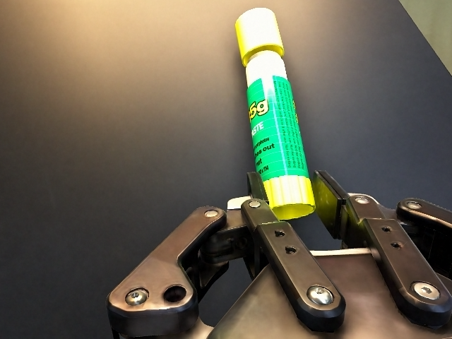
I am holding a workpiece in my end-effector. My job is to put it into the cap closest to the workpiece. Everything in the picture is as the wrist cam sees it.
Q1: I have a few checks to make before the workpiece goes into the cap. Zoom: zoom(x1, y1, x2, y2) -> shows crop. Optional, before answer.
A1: zoom(180, 0, 390, 210)
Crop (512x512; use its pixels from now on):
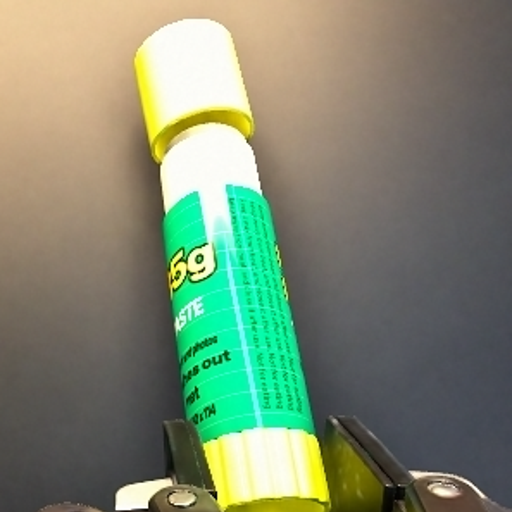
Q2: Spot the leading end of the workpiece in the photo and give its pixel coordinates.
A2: (204, 155)
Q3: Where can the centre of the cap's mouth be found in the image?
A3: (202, 141)
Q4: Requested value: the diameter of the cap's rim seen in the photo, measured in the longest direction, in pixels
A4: 98
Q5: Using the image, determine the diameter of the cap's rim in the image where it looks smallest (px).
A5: 53
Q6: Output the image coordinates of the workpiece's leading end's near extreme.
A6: (198, 123)
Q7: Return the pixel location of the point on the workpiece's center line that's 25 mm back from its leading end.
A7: (216, 223)
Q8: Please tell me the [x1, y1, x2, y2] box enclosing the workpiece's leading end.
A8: [162, 121, 247, 185]
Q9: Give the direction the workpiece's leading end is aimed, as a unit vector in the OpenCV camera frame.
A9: [-0.07, -0.90, 0.43]
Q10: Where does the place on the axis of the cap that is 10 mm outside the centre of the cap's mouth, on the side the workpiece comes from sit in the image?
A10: (209, 171)
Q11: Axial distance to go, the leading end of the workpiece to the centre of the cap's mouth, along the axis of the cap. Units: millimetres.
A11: 4 mm
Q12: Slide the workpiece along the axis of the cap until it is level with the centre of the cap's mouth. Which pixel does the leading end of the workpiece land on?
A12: (202, 144)
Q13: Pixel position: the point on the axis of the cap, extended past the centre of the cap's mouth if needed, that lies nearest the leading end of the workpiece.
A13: (204, 152)
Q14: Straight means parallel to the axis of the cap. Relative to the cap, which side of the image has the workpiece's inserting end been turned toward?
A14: Right
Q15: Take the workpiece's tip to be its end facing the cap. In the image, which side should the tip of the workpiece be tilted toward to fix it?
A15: Left
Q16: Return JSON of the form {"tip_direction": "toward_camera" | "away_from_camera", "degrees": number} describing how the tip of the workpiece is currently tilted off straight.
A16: {"tip_direction": "away_from_camera", "degrees": 12}
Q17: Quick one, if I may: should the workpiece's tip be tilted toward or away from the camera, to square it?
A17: Toward
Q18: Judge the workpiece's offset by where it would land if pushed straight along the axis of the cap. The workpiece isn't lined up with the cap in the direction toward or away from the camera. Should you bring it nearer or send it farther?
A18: Nearer
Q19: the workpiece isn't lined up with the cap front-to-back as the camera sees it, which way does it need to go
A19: forward, toward the camera
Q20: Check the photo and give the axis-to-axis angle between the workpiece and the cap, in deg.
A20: 13
